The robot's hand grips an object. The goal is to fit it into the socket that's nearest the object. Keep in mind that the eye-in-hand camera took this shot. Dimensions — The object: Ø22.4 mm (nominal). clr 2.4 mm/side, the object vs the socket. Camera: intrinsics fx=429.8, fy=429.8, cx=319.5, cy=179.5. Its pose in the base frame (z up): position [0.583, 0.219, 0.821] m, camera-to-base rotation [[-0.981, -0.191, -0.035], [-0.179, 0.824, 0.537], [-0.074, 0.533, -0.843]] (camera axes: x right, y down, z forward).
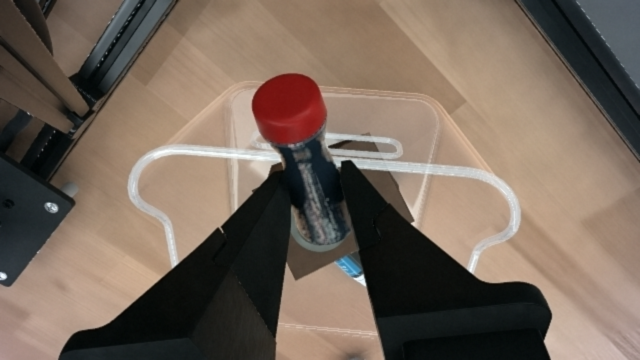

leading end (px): (326, 218)
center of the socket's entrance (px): (319, 220)
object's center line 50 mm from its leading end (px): (296, 129)
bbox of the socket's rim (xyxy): [294, 195, 344, 245]
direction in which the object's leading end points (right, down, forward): [0.18, 0.56, 0.81]
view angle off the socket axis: 2°
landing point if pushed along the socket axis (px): (328, 215)
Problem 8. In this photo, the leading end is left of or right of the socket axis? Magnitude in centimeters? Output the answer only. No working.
right, 0.46 cm
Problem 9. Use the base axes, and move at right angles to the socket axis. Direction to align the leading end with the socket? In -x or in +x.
+x
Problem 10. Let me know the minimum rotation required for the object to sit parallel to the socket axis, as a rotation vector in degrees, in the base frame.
[-27, -13, -7]
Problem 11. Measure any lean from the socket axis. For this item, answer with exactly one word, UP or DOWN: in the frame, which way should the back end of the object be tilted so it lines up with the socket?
DOWN
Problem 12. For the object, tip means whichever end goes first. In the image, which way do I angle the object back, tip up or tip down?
Tip up
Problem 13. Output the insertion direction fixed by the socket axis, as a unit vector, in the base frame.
[-0.07, 0.59, -0.80]
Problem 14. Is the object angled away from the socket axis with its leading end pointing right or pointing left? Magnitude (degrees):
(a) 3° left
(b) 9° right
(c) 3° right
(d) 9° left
b
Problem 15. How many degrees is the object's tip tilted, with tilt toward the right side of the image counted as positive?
9°
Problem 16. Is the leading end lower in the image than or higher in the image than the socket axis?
higher
